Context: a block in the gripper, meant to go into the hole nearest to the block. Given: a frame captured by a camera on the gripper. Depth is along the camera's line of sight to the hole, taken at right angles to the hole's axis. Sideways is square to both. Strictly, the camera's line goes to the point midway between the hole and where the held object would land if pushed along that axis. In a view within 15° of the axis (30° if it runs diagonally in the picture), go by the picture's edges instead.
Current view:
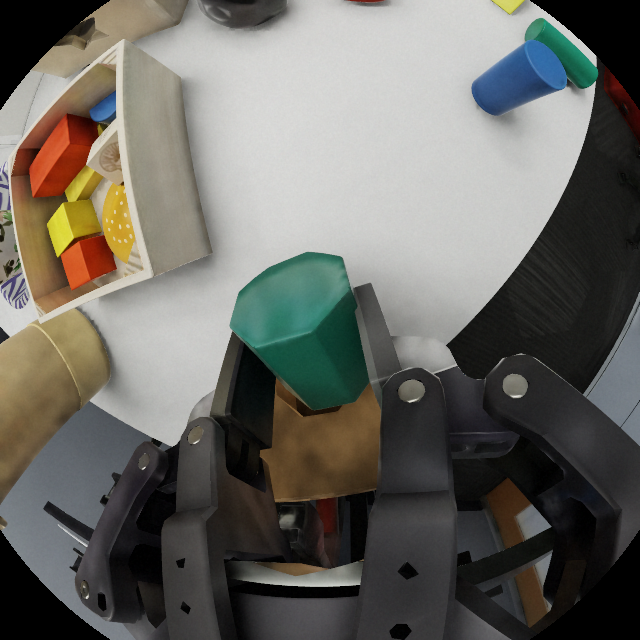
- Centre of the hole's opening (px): (312, 373)
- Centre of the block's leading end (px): (328, 365)
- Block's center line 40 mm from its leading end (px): (283, 292)
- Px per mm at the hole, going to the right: 2.2
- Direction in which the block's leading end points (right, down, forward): [0.35, 0.66, 0.66]
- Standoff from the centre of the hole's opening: 12 mm
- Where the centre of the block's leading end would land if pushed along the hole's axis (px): (336, 377)
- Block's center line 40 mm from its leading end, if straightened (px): (287, 302)
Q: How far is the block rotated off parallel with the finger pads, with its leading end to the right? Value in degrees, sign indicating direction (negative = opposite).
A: 1
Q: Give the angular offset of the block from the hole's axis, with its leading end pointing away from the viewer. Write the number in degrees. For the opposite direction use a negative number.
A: -7
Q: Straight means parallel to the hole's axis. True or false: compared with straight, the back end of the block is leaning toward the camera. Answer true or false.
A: false
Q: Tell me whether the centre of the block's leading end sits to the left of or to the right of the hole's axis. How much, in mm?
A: Right, 7 mm
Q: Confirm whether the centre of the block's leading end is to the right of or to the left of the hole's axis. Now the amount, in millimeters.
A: Right, 7 mm
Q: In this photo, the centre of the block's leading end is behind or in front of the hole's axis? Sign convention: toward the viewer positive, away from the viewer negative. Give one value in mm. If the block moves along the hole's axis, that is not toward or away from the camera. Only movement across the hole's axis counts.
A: 9
